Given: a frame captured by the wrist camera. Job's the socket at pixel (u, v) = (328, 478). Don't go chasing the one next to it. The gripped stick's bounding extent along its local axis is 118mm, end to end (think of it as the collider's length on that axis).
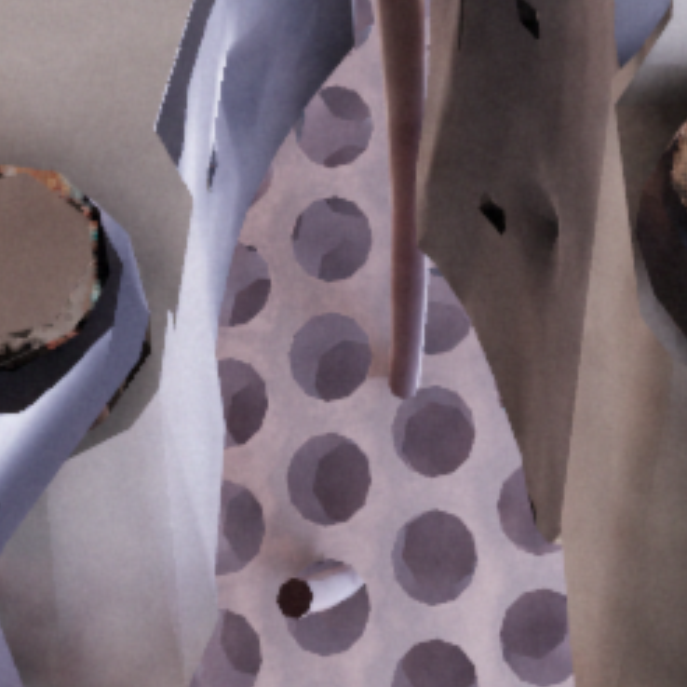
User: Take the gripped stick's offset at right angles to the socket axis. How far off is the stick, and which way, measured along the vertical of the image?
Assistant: 8.1 mm toward the top
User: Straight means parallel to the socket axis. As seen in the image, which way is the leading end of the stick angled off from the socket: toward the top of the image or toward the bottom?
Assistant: bottom
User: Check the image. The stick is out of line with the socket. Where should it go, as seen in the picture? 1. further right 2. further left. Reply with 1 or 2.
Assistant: 2
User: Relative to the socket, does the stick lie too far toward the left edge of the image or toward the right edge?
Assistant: It lies too far toward the right edge.
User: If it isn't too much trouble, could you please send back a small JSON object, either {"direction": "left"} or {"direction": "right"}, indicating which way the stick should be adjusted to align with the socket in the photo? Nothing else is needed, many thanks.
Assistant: {"direction": "left"}
